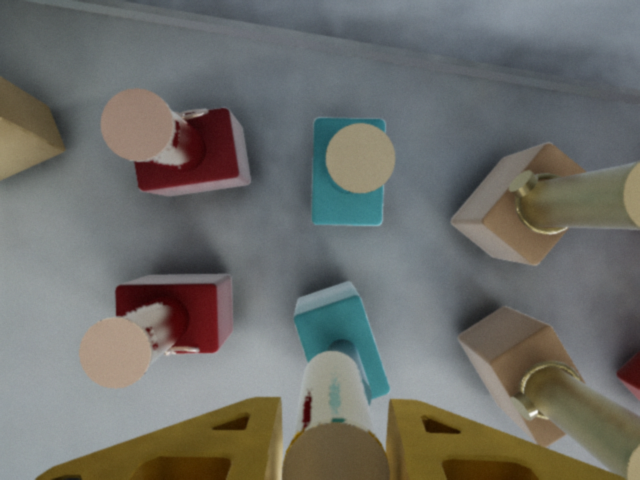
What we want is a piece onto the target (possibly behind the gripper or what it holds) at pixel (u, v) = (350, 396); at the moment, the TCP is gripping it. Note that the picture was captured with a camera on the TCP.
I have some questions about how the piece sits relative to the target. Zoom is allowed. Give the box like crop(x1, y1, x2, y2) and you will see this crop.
crop(260, 310, 420, 470)
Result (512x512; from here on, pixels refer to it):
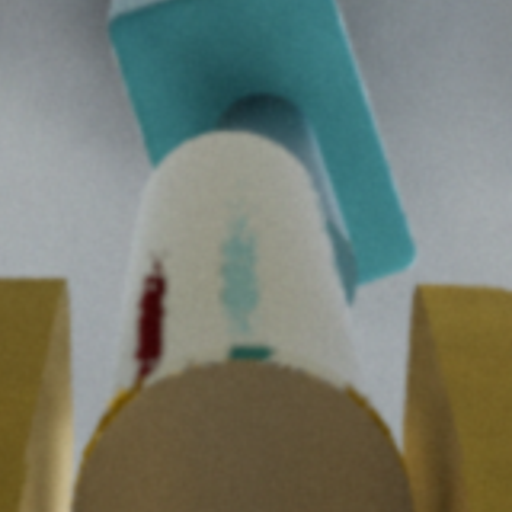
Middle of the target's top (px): (290, 276)
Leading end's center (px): (230, 221)
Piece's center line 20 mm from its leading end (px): (234, 325)
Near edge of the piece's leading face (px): (215, 131)
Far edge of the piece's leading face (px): (245, 312)
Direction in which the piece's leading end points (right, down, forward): [0.01, -0.04, 1.00]
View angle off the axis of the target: 18°
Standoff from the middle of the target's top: 2 mm
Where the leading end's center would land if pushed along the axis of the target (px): (229, 214)
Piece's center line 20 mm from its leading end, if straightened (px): (241, 322)
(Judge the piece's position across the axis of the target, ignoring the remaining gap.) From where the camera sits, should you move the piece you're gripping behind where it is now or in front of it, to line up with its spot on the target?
Behind
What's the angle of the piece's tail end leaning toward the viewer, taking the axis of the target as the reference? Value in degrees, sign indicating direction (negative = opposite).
0
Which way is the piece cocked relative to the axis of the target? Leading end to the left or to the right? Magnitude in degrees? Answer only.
1° right
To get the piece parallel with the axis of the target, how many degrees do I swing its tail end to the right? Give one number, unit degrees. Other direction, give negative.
1
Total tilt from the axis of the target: 1°
